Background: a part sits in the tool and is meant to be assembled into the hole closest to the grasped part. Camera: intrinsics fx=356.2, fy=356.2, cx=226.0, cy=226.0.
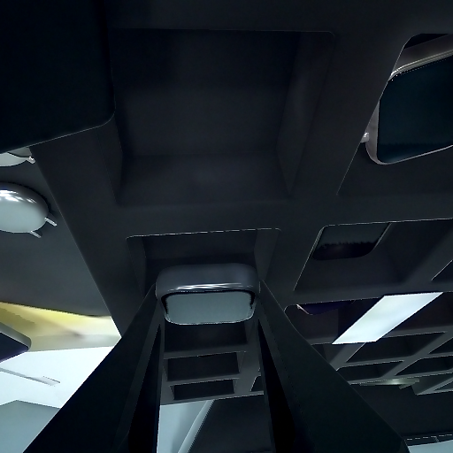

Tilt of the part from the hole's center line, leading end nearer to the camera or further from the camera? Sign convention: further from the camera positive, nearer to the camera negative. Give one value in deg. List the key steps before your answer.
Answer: Leading end at (208, 281)
10 mm back along its center line: (209, 306)
If it were straight, that would be at (210, 305)
The difference has a component of 1.2 px further from the camera
At about 1.11 px/mm, that's 1.2 / 1.11 = 1.1 mm
Its rear end leans asin(1.1 / 10) = 6° that way, so its leading end points nearer to the camera
Answer: -6

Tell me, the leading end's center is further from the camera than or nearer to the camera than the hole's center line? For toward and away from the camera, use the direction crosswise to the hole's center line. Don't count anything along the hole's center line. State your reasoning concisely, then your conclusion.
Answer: Leading end at (208, 281), hole at (204, 271)
Gap along the axis ≈ 12.4 mm
Pushed straight in, it lands at (206, 255)
Its miss has a component of 16.4 px nearer to the camera
Scale that way ≈ 1.19 px/mm
Offset = 16.4 / 1.19 = 13.8 mm
Answer: Nearer

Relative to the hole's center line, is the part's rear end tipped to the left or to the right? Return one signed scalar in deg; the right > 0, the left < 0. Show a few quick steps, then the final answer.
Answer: Leading end at (208, 281)
10 mm back along its center line: (209, 306)
If it were straight, that would be at (210, 305)
The difference has a component of 1.5 px to the left
At about 2.63 px/mm, that's 1.5 / 2.63 = 0.6 mm
Its rear end leans asin(0.6 / 10) = 3° that way, so its leading end points to the right
Answer: -3

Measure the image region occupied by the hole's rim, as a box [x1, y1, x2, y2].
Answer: [123, 228, 282, 305]
